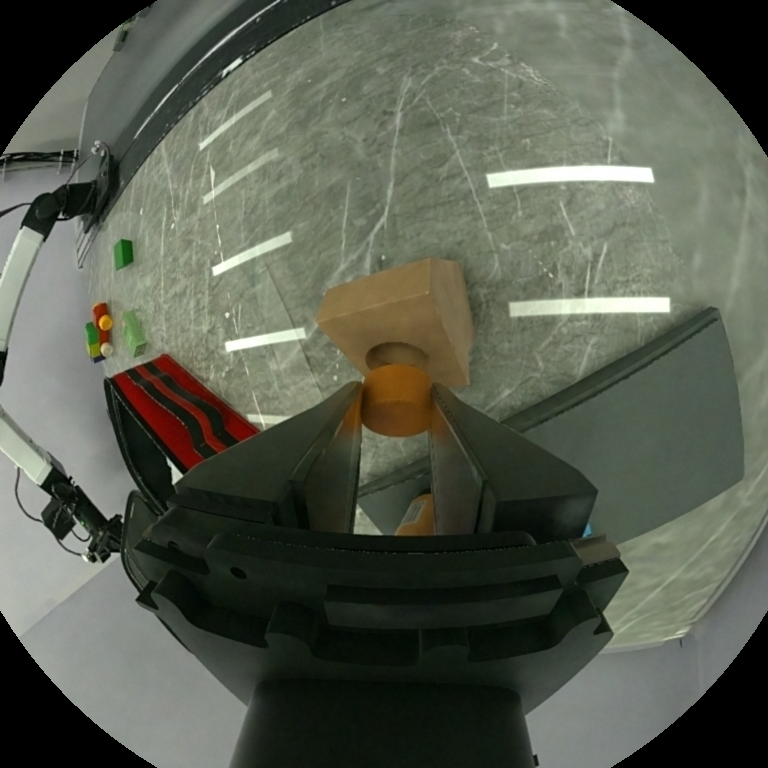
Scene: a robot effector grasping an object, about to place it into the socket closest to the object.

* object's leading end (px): (398, 387)
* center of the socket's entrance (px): (398, 363)
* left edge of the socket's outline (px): (365, 359)
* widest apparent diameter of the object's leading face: 71 px
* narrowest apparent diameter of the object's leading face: 43 px
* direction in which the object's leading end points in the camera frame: [0.05, -0.80, 0.60]
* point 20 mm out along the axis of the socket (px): (393, 403)

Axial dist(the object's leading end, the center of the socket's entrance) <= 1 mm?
no
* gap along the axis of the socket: 16.2 mm
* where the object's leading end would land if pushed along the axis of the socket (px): (402, 355)

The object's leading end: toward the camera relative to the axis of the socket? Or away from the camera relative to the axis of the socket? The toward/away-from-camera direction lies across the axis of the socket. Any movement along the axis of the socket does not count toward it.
toward

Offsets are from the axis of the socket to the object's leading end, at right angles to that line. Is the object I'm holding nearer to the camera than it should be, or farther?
It's nearer than it should be.

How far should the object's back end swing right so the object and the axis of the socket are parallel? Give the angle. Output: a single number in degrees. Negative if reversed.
-4
